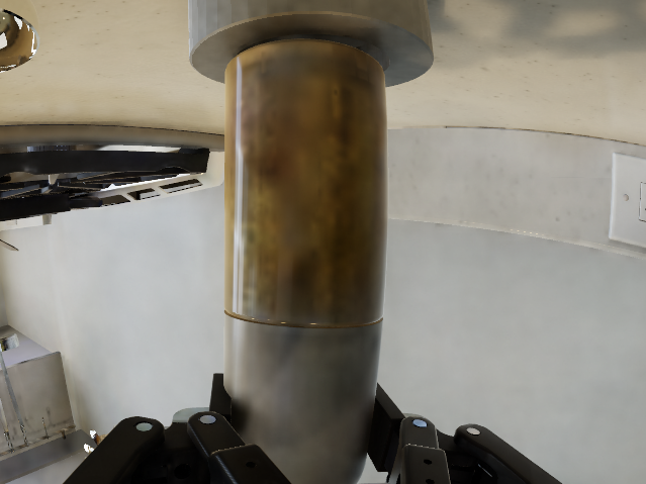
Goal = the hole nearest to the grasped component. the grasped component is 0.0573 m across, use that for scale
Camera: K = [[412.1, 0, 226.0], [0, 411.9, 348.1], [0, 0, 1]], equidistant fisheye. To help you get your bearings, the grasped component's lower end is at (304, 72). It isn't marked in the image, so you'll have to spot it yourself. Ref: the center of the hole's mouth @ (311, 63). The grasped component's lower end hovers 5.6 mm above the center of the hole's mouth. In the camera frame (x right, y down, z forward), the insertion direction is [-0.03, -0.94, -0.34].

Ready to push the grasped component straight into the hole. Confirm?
No. Swing the grasped component's back end 5.4° farther from the camera, pivoting on its leading end. Move the grasped component 2.8 mm right and 5.1 mm farther from the camera. Then guide it straight in.

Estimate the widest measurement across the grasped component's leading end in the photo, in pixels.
158

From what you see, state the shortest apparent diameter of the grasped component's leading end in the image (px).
61

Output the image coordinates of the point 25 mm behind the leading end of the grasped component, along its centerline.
(306, 134)

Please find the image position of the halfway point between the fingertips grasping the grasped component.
(292, 395)

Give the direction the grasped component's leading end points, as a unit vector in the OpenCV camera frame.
[0.00, -0.97, -0.25]

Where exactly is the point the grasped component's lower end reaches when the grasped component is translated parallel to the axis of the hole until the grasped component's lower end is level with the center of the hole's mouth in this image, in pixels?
(304, 58)

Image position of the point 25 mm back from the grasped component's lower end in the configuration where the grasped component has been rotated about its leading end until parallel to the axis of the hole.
(307, 135)
